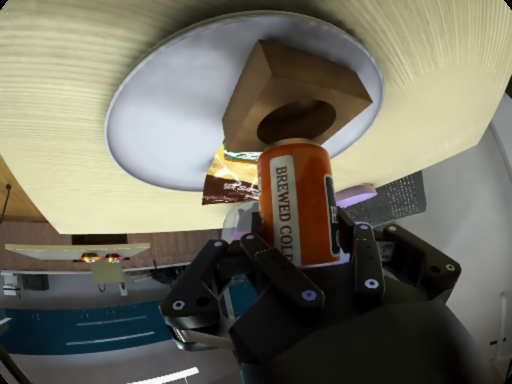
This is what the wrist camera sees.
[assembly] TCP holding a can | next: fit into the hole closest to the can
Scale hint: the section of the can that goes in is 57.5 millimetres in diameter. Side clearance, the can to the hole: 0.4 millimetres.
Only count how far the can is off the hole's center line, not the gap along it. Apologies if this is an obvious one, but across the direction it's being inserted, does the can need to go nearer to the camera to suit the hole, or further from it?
nearer
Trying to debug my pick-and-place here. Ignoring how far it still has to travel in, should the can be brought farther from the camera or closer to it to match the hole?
Closer
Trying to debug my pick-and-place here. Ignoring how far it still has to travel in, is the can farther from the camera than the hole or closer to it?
Farther
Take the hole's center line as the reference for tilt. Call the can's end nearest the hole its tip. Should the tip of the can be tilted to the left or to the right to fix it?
The tip should be tilted to the left.
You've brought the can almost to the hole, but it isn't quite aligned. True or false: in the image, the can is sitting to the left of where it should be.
True
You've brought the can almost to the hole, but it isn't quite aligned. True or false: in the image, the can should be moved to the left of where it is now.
False
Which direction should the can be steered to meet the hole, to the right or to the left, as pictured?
It should be steered to the right.
